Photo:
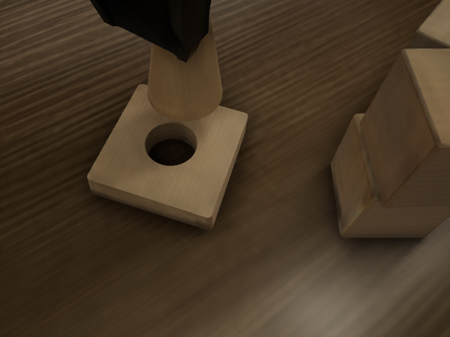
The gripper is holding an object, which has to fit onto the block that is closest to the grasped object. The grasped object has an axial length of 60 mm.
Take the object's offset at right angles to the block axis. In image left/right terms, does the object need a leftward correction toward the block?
Yes
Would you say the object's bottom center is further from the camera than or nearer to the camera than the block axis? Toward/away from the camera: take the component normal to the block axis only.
Further
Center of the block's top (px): [171, 144]
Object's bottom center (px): [185, 92]
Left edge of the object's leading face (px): [147, 93]
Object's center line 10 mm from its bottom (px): [184, 70]
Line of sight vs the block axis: 35.3°
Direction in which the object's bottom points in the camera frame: [-0.06, 0.51, 0.86]
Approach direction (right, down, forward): [-0.06, 0.53, 0.85]
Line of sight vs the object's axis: 41.1°
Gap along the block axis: 16.3 mm
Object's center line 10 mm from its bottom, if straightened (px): [184, 69]
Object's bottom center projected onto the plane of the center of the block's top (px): [185, 123]
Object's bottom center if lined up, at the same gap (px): [169, 114]
